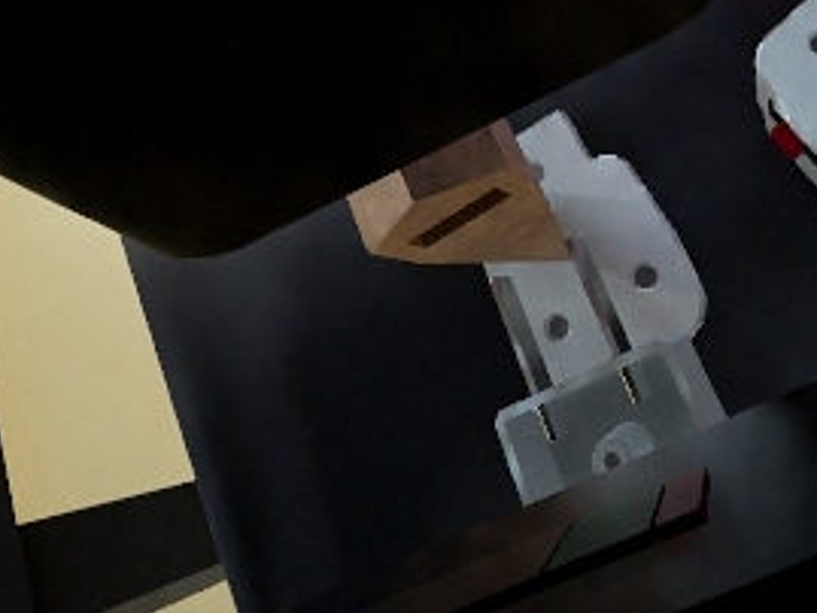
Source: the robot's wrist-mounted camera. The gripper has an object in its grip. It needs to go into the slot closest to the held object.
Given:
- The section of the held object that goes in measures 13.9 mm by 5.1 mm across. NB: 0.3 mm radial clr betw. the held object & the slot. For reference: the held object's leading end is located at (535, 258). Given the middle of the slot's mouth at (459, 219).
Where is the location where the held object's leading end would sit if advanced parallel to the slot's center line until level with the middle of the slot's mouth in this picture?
(510, 207)
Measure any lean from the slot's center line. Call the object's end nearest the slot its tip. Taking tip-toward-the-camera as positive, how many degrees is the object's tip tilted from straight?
4 degrees
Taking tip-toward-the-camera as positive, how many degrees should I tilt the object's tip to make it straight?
-4 degrees
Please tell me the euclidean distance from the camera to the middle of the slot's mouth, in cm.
9.1 cm
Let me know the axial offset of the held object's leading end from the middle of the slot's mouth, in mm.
9 mm
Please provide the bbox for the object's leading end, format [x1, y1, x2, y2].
[487, 236, 584, 280]
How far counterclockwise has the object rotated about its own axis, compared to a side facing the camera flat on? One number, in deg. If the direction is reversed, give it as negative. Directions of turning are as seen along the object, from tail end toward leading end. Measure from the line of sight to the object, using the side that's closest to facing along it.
23
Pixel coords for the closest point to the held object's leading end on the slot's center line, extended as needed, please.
(484, 274)
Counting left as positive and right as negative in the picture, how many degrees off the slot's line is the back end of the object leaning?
4°
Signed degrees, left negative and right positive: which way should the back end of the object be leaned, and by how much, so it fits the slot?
+4°
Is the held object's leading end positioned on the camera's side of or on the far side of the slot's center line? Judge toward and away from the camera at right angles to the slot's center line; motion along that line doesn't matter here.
Far side
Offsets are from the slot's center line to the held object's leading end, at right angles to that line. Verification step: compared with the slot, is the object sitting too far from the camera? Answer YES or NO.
YES
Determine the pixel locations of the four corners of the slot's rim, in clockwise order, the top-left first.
(405, 243), (495, 187), (511, 195), (426, 248)
